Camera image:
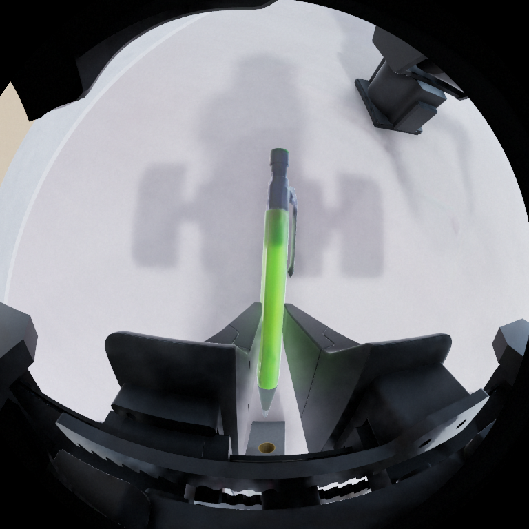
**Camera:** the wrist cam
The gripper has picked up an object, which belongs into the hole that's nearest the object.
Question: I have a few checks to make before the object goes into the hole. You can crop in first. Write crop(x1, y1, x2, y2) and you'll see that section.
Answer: crop(220, 360, 330, 470)
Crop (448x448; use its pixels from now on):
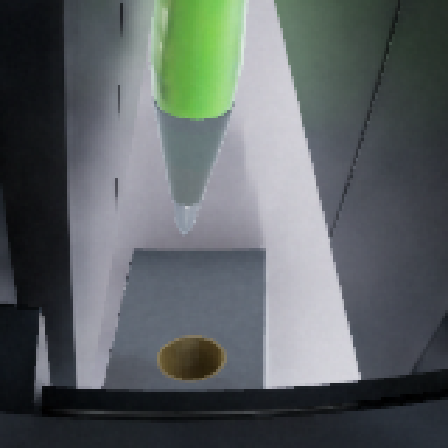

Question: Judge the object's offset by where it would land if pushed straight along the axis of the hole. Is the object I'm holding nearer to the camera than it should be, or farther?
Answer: It's nearer than it should be.

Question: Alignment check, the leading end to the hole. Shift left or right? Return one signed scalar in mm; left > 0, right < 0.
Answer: +0.6

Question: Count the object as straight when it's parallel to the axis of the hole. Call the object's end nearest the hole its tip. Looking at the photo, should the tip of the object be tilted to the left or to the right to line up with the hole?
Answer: To the right.

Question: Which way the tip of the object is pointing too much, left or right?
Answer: It points too much to the left.
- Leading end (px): (184, 235)
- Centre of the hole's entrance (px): (191, 358)
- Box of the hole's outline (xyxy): [159, 337, 223, 379]
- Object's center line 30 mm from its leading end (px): (195, 75)
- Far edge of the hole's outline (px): (189, 337)
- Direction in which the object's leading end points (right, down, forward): [-0.05, 1.00, 0.01]
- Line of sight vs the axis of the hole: 43°
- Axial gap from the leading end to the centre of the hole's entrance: 31.9 mm
